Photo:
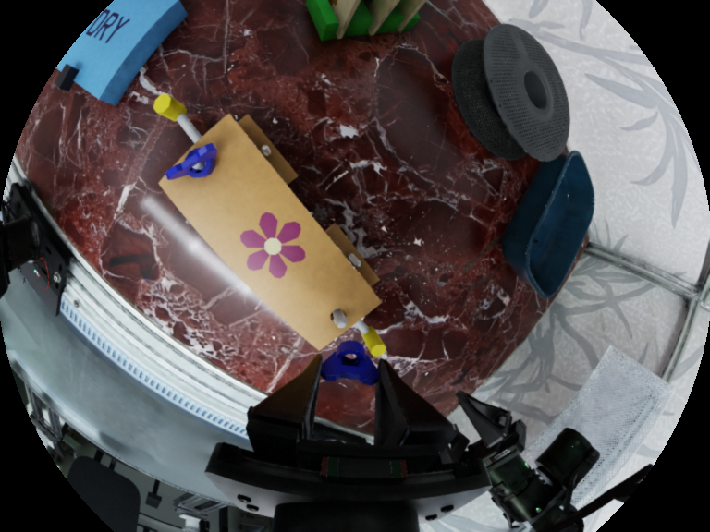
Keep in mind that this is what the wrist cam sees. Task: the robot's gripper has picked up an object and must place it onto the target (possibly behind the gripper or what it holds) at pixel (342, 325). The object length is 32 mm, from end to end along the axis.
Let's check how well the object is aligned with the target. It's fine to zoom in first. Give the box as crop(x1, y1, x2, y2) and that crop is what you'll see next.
crop(320, 300, 420, 400)
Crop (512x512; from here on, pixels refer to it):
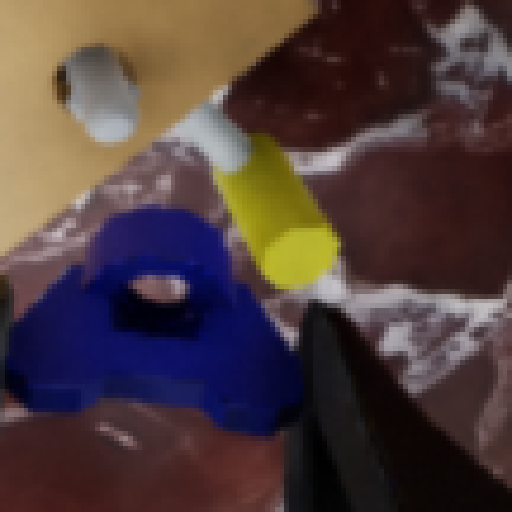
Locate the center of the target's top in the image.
[116, 129]
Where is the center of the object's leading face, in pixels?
[157, 263]
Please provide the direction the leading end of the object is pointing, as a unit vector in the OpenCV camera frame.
[0.01, -0.30, 0.95]
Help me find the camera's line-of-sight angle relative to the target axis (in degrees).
35
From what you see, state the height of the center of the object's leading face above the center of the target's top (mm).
30
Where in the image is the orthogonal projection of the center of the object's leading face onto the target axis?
[162, 239]
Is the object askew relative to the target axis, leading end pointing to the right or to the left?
right
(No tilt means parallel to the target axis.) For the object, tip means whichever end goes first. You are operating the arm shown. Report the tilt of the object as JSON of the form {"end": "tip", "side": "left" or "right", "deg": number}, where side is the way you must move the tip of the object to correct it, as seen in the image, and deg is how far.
{"end": "tip", "side": "left", "deg": 14}
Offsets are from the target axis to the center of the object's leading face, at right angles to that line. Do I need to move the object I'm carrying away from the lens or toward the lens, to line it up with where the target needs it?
I need to move it toward the lens.
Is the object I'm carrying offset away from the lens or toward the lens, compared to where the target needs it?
It's offset away from the lens.
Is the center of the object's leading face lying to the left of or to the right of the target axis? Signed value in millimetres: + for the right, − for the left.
-2
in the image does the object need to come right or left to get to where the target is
right
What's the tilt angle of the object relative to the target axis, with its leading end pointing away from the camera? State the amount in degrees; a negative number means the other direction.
7
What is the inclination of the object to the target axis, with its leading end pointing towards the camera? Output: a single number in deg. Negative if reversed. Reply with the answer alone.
-7
